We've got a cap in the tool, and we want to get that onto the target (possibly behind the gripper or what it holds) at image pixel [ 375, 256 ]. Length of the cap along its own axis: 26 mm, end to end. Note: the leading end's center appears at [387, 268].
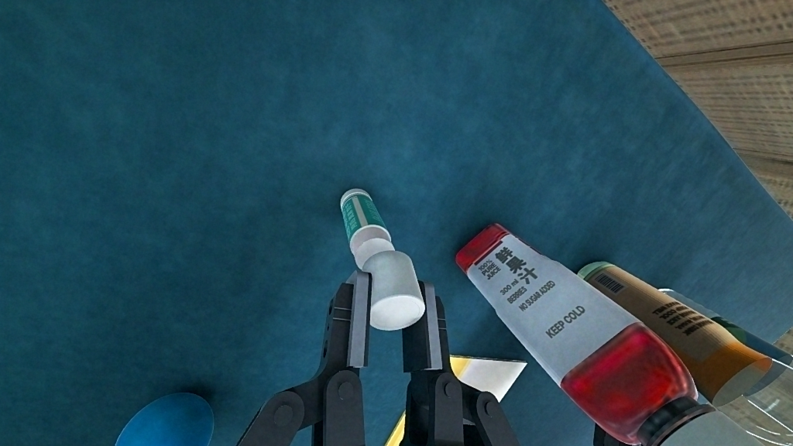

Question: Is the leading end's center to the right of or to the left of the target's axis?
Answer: Right
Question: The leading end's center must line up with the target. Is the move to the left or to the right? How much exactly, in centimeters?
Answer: Left, 0.34 cm
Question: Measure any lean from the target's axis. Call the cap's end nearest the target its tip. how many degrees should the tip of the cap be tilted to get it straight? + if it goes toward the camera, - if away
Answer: -12°
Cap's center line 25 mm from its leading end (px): [395, 312]
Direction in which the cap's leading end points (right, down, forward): [-0.17, -0.62, 0.77]
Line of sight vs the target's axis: 33°
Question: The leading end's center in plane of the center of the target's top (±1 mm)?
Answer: No
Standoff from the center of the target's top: 1.43 cm
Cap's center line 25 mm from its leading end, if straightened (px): [401, 302]
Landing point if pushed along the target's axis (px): [381, 253]
